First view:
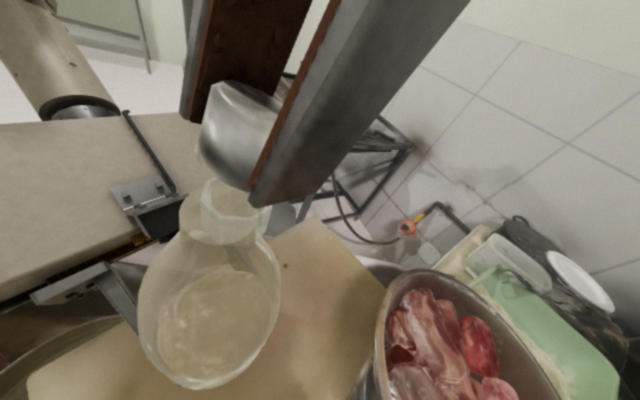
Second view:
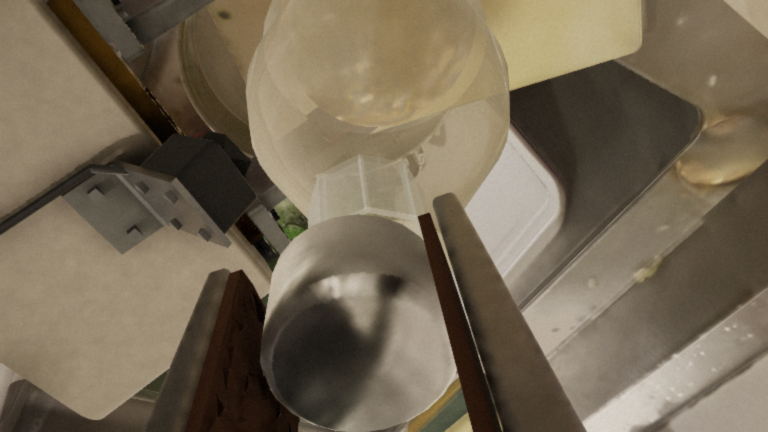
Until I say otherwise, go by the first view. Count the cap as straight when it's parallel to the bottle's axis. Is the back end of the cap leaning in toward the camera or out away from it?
away
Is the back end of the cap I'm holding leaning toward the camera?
No.
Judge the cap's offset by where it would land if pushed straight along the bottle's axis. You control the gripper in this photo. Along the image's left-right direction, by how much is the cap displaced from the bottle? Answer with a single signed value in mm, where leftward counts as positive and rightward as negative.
-1.5 mm
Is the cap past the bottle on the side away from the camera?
Yes
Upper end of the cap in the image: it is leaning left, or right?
right
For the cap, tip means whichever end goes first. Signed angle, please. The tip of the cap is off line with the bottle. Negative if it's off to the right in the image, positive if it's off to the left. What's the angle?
14°
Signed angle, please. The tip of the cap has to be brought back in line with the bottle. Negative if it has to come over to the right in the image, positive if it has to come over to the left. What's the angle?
-14°
